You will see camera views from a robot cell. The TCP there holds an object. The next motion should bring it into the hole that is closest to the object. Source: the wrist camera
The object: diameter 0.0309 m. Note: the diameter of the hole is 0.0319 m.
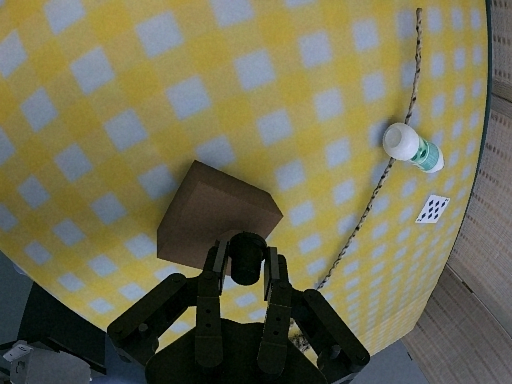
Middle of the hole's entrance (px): (232, 243)
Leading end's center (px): (247, 246)
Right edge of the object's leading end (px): (267, 243)
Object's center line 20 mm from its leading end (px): (246, 264)
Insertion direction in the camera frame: [-0.29, -0.52, 0.80]
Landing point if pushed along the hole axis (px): (241, 231)
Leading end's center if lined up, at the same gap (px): (237, 259)
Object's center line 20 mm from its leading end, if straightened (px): (255, 264)
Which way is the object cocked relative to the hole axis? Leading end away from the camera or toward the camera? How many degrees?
Away, 6°
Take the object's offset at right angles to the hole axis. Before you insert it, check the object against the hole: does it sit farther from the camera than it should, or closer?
Closer
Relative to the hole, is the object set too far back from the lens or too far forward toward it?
Too far forward toward the lens, 11 mm.
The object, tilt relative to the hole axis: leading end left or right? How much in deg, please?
Right, 18°
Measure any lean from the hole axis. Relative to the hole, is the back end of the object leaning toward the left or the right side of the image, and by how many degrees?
Toward the left side, 18 degrees
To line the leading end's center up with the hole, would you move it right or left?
Left
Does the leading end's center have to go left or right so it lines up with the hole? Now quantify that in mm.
Left, 11 mm
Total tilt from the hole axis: 19°
